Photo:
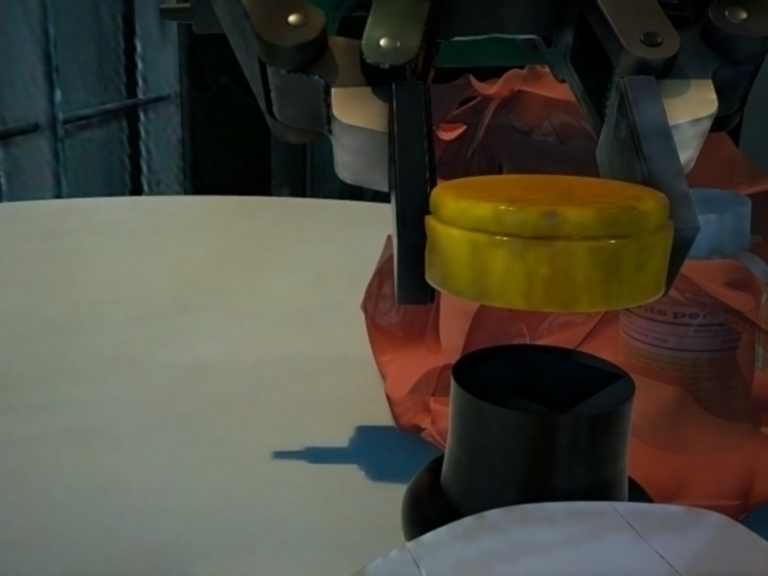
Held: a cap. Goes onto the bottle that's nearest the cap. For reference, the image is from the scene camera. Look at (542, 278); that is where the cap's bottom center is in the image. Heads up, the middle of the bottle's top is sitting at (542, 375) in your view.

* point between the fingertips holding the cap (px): (539, 276)
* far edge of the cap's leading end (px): (544, 252)
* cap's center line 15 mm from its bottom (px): (547, 190)
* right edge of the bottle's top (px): (636, 384)
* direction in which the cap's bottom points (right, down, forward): [-0.01, 0.96, 0.26]
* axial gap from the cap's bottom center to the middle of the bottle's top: 17.1 mm
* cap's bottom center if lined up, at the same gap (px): (549, 281)
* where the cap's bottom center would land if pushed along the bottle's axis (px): (535, 371)
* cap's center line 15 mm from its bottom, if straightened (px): (549, 191)
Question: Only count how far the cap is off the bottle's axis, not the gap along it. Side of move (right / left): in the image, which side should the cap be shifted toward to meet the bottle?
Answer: Right
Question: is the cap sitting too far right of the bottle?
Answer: no
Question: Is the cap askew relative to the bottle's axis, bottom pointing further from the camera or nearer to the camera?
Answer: nearer
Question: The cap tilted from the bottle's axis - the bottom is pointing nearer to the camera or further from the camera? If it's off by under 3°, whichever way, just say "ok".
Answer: ok
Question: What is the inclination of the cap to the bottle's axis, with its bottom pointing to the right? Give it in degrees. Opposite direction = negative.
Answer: 1
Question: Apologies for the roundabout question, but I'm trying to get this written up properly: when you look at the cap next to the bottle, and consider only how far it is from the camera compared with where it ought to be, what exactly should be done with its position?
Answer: Move it closer to the camera
